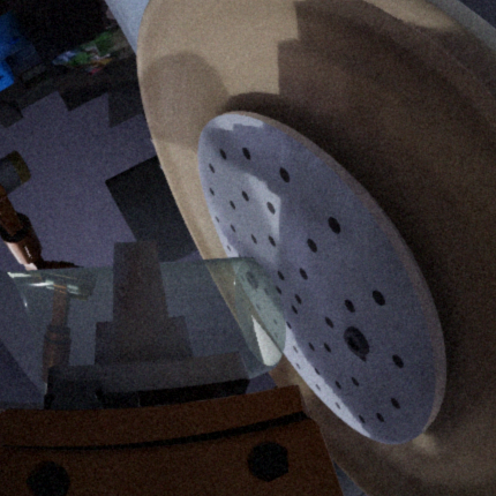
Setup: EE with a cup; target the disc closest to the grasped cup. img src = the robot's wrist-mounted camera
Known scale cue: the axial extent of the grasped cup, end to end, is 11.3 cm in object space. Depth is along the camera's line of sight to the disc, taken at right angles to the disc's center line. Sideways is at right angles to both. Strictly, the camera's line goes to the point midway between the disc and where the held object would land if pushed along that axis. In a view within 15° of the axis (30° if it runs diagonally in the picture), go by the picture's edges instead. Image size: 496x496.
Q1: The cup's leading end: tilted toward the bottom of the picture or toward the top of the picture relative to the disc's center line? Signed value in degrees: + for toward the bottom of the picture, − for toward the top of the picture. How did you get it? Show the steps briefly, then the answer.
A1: Leading end at (257, 313)
50 mm back along its center line: (154, 336)
If it were straight, that would be at (165, 365)
The difference has a component of 29.7 px toward the top of the picture
At about 2.18 px/mm, that's 29.7 / 2.18 = 13.6 mm
Its tail end leans asin(13.6 / 50) = 16° that way, so its leading end points toward the bottom of the picture
Answer: 16
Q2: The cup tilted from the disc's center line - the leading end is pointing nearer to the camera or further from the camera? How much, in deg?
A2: Further, 14°
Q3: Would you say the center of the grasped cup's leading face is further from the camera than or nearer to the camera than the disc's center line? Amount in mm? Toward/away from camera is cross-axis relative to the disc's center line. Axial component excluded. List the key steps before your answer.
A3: Leading end at (257, 313), disc at (288, 295)
Gap along the axis ≈ 14.9 mm
Pushed straight on, it lands at (282, 297)
Its miss has a component of 5.8 px further from the camera
Scale that way ≈ 0.62 px/mm
Offset = 5.8 / 0.62 = 9.4 mm
Answer: Further, 9.4 mm
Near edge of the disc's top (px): (381, 230)
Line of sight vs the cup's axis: 66°
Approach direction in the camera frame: [0.88, -0.48, 0.08]
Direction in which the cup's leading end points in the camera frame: [0.97, -0.15, 0.21]
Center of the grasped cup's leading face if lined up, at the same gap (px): (261, 312)
